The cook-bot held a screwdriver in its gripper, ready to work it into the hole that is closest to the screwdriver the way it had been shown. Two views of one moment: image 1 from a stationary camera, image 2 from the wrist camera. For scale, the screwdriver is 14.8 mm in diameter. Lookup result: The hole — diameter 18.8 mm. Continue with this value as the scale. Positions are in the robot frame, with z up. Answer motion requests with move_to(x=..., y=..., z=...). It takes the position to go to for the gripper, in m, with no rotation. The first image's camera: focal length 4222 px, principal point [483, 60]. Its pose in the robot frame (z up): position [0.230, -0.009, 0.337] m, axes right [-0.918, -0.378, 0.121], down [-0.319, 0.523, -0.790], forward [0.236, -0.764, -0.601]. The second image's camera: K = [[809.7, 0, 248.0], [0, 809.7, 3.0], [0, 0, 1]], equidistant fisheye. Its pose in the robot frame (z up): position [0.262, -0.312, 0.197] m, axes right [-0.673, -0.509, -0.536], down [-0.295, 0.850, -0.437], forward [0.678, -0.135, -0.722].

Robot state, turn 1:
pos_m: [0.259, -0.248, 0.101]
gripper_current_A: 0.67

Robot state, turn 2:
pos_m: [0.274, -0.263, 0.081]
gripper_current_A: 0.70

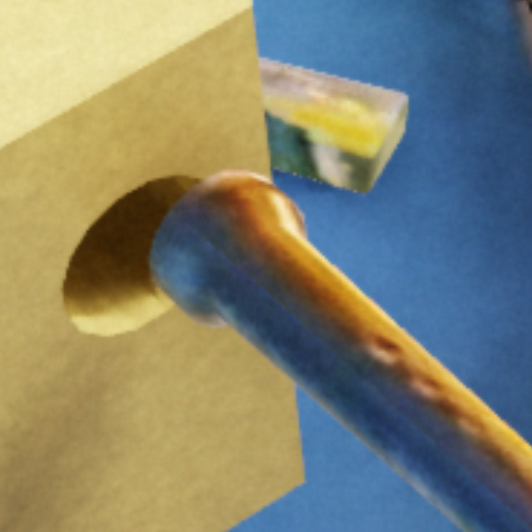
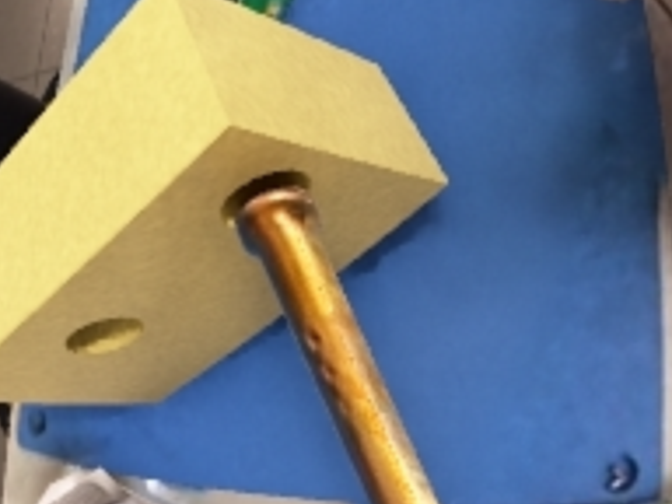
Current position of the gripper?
[0.274, -0.263, 0.081]
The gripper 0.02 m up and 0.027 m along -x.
move_to(x=0.247, y=-0.263, z=0.101)
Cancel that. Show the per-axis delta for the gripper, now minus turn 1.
[0.015, -0.015, -0.020]
